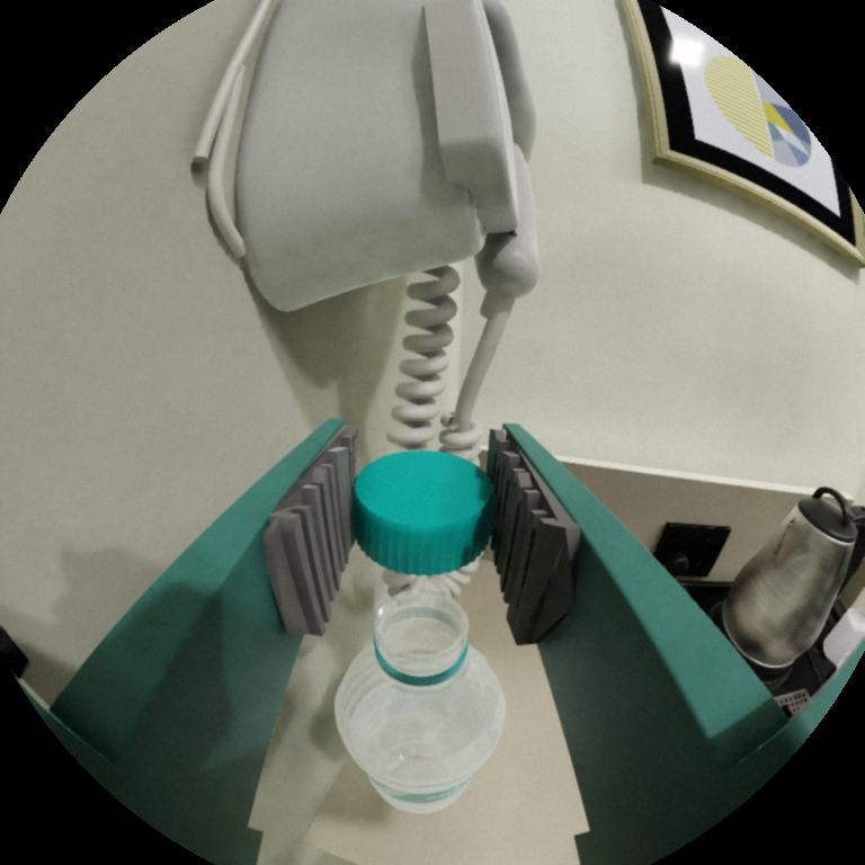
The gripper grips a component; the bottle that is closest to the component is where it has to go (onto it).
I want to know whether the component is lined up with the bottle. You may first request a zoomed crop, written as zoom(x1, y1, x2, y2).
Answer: zoom(240, 430, 560, 750)
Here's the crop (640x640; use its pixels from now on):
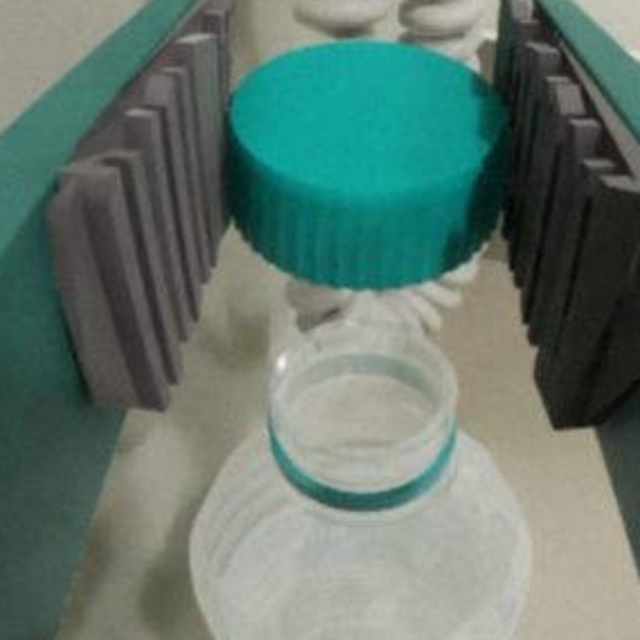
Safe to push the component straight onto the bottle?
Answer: Not yet. Swing the component's top 4 degrees to the far side, pivoting on its lower end. Move the component 0.6 mm to the near side. Then slide it straight on.
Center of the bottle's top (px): (362, 381)
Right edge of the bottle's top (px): (457, 380)
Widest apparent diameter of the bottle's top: 189 px
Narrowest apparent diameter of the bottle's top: 142 px
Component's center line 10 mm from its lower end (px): (367, 119)
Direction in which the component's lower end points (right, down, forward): [-0.04, 0.91, 0.41]
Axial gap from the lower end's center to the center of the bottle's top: 35.9 mm
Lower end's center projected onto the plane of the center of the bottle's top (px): (362, 378)
